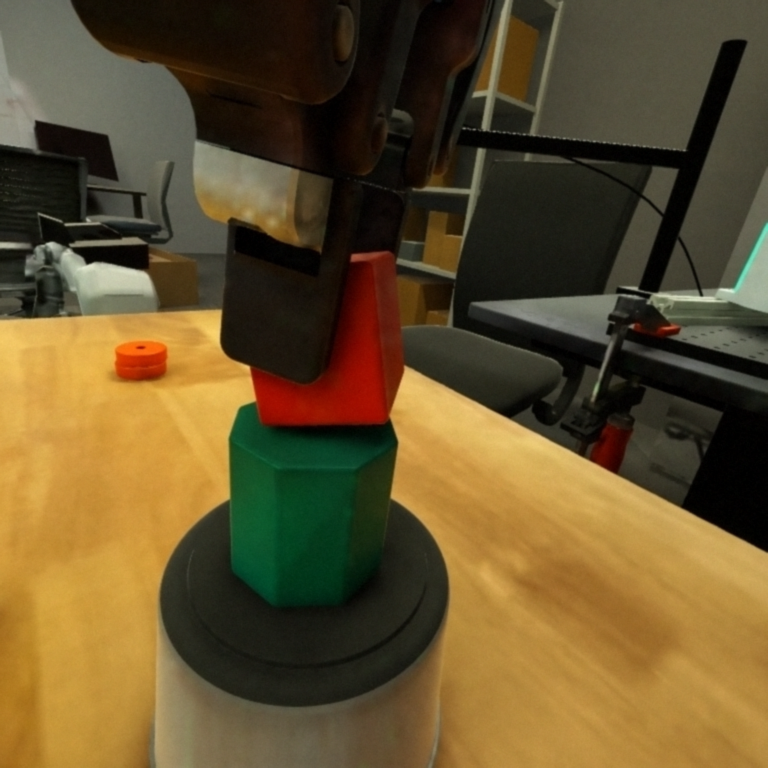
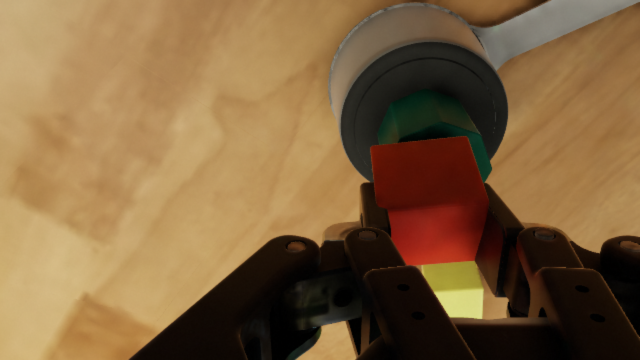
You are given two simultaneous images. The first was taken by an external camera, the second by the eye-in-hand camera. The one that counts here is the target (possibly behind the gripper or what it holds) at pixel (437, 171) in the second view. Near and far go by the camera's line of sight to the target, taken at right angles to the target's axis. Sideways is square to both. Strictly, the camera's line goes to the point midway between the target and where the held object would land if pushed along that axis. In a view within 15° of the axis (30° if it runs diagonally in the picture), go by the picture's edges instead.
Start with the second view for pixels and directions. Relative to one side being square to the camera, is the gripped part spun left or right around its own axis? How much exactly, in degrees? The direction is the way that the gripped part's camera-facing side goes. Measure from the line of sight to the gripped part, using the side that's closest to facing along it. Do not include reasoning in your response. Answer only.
8° right
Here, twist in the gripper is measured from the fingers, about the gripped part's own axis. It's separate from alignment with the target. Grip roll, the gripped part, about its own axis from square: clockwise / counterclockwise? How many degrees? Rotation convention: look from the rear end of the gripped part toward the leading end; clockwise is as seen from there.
7° counterclockwise
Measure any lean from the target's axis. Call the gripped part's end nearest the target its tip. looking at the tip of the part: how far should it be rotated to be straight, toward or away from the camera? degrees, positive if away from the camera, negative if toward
+12°
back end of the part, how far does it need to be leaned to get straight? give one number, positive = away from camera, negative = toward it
-12°
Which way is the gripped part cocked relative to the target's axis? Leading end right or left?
right
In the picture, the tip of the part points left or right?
right
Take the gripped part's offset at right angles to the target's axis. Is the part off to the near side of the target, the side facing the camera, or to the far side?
near
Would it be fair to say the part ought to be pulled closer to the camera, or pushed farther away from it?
pushed
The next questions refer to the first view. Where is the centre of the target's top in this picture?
(317, 422)
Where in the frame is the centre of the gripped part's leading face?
(341, 397)
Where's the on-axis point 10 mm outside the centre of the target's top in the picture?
(319, 383)
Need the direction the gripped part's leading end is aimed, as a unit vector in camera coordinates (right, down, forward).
[0.09, 0.94, 0.33]
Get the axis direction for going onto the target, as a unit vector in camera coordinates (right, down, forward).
[-0.11, 0.92, 0.38]
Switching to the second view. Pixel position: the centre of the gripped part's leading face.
(418, 170)
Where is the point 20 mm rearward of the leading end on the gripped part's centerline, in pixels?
(426, 209)
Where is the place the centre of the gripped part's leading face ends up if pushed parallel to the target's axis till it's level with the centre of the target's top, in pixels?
(417, 165)
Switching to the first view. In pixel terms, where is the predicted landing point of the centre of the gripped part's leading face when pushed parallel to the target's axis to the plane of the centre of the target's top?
(339, 412)
